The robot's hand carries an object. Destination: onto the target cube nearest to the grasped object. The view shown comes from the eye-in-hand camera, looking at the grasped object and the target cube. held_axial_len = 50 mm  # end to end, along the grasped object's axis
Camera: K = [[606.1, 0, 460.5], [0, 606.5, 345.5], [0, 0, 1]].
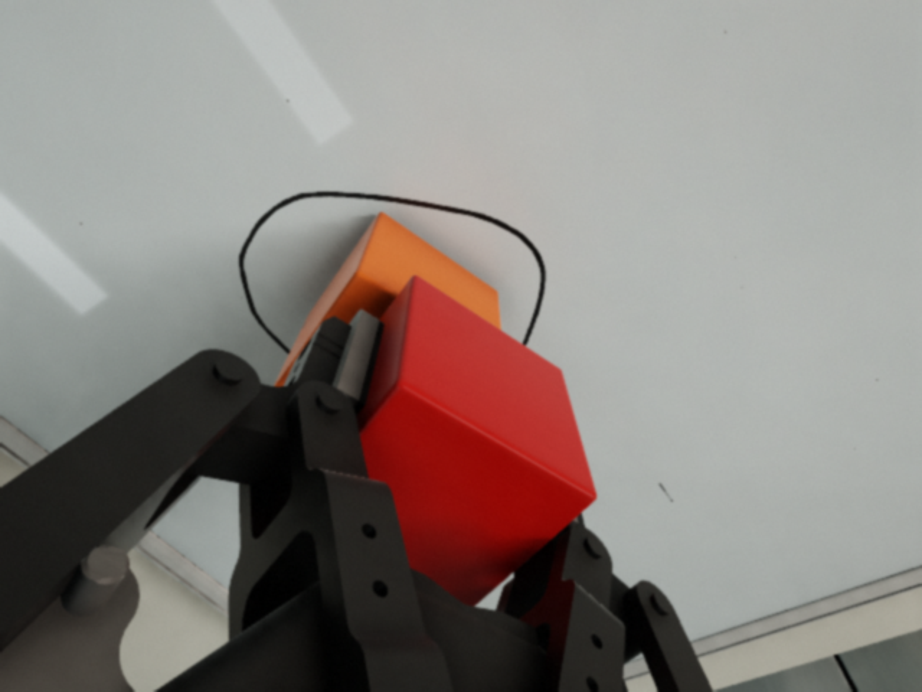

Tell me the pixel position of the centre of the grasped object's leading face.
[438, 385]

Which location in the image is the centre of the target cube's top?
[385, 382]

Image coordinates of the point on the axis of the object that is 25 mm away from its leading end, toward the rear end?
[436, 442]

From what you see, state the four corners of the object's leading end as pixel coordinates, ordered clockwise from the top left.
[414, 271], [563, 369], [458, 478], [317, 402]

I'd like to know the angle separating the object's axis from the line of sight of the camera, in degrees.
34 deg

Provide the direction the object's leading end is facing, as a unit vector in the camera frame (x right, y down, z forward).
[-0.01, -0.50, 0.86]

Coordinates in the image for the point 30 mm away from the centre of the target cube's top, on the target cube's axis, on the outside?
[370, 452]

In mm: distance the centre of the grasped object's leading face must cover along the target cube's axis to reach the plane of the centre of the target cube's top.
3.8 mm

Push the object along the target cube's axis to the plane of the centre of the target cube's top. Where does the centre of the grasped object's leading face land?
[439, 378]

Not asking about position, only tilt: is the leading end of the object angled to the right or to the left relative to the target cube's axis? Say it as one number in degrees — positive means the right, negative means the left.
-1

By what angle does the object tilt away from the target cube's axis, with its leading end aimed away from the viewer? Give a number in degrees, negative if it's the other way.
1

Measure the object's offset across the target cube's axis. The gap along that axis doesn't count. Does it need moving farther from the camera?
Yes.

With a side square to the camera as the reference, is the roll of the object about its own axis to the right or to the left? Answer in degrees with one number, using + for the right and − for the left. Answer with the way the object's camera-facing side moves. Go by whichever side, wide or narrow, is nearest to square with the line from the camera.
33

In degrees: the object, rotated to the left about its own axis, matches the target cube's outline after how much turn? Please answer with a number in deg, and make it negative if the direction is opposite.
0
